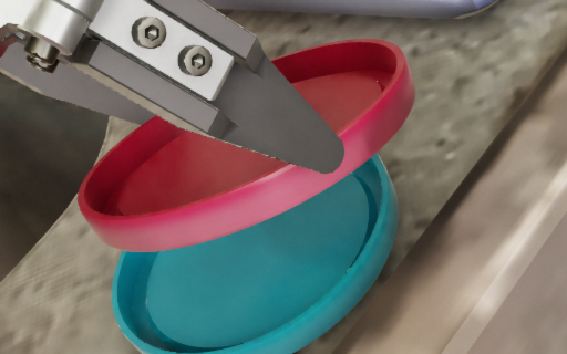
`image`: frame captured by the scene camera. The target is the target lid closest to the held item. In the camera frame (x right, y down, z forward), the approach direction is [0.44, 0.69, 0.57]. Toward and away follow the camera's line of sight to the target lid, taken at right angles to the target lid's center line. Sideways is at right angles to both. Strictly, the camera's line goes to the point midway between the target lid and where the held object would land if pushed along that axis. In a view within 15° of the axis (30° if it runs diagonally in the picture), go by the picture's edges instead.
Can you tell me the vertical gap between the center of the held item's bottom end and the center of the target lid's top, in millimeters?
36.0

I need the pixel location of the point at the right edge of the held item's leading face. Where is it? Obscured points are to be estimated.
(408,78)

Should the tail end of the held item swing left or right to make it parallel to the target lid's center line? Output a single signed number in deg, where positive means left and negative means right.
7.1

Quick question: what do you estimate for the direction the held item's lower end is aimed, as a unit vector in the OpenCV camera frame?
[0.40, 0.85, 0.34]

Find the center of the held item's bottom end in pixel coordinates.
(254,156)

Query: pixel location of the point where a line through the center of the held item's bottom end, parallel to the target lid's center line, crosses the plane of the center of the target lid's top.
(319,258)

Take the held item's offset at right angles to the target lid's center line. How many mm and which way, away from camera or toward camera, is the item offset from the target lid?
25.4 mm toward the camera.

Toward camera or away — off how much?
25.4 mm toward the camera.

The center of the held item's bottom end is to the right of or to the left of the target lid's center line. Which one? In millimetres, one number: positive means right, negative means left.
12.4

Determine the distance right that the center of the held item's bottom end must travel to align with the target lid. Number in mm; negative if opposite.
-12.4

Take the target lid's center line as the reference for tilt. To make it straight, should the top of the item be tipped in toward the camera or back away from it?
It should be tipped 14.5 degrees in toward the camera.

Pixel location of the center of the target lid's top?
(245,234)
